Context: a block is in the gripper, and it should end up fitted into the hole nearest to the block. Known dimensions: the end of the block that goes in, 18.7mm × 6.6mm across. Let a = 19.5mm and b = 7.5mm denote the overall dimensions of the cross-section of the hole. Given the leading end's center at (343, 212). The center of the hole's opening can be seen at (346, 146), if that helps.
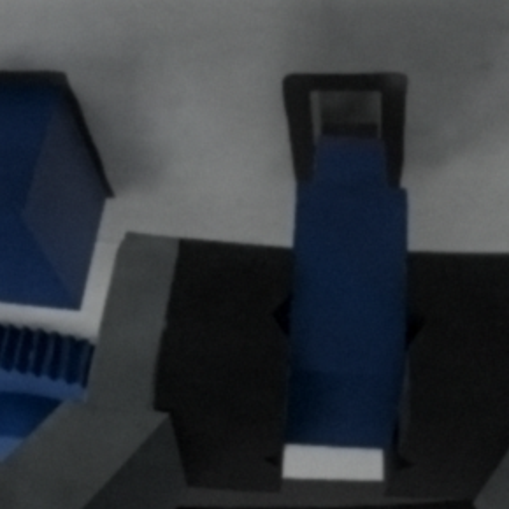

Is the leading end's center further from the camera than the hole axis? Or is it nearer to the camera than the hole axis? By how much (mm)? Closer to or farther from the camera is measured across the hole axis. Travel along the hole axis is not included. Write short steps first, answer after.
Leading end at (343, 212), hole at (346, 146)
Gap along the axis ≈ 8.6 mm
Pushed straight in, it lands at (345, 145)
Its miss has a component of 1.4 px nearer to the camera
Scale that way ≈ 5.35 px/mm
Offset = 1.4 / 5.35 = 0.3 mm
Answer: nearer, 0.3 mm
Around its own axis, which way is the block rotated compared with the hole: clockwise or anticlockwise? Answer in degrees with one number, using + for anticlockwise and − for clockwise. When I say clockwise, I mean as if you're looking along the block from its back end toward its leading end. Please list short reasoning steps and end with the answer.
Across its leading end, its midline runs from (311, 209) to (374, 214)
Matched to the hole, that would run from (311, 212) to (375, 211)
So it's rolled about 5° clockwise
Answer: -5
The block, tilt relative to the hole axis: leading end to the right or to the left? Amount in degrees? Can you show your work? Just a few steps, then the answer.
Leading end at (343, 212)
20 mm back along its center line: (341, 353)
If it were straight, that would be at (337, 393)
The difference has a component of 2.8 px to the right
At about 11.41 px/mm, that's 2.8 / 11.41 = 0.2 mm
Its back end leans asin(0.2 / 20) = 1° that way, so its leading end points to the left
Answer: left, 1°
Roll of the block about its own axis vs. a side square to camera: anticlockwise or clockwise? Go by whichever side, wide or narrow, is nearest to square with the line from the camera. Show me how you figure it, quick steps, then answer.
Across its leading end, its midline runs from (311, 209) to (374, 214)
Square to the camera, that would run from (311, 211) to (375, 212)
So it's rolled about 4° clockwise
Answer: clockwise
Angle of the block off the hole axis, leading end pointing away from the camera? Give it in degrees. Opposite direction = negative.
20
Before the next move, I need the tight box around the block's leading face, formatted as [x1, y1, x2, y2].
[306, 134, 384, 279]
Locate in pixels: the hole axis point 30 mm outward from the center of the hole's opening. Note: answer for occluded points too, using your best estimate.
(339, 408)
